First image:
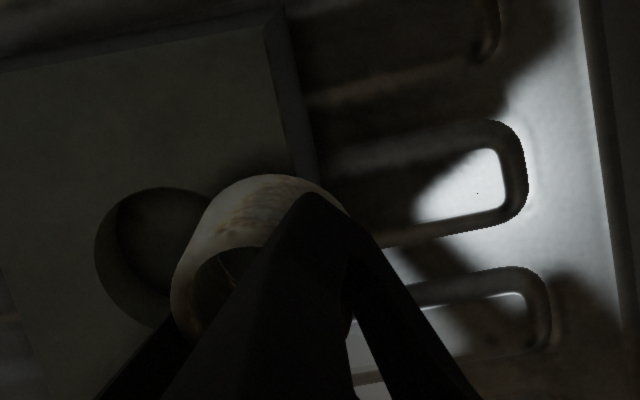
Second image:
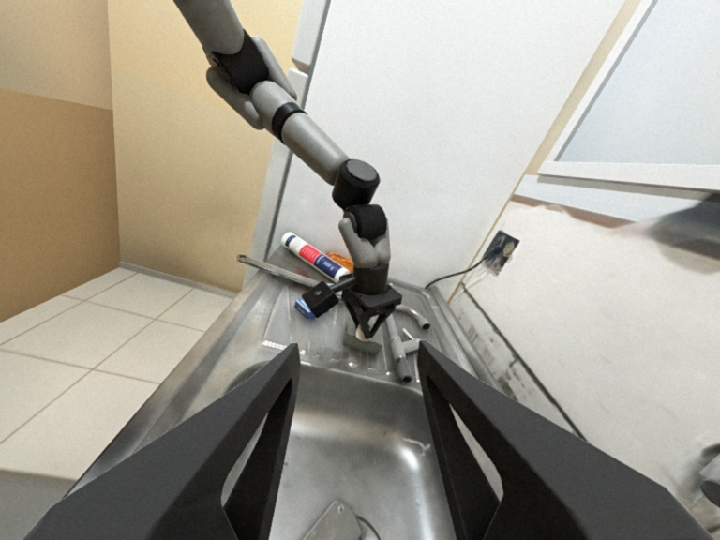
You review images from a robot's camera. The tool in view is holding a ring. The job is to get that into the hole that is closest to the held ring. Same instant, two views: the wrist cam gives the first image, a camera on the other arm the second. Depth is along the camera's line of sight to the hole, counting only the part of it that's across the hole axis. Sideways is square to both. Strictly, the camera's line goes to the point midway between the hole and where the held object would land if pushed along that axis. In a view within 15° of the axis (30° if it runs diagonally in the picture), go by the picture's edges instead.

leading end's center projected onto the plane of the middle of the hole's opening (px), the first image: [280, 240]
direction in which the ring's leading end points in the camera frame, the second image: [-0.24, 0.90, 0.36]
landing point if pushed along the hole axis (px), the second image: [363, 336]
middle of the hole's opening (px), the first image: [174, 264]
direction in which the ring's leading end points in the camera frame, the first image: [0.11, -0.47, 0.88]
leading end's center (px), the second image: [363, 336]
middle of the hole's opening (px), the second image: [362, 329]
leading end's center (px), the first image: [279, 244]
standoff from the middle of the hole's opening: 1.4 mm
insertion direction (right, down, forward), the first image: [0.09, -0.38, 0.92]
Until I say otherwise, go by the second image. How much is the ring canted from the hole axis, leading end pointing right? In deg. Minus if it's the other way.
6
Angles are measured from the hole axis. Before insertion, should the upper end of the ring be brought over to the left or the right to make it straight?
right
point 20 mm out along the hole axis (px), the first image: [141, 320]
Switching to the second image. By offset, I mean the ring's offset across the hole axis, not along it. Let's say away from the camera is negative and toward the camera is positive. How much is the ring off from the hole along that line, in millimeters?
+20.2 mm
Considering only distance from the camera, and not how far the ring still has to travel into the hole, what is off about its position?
It is too close to the camera
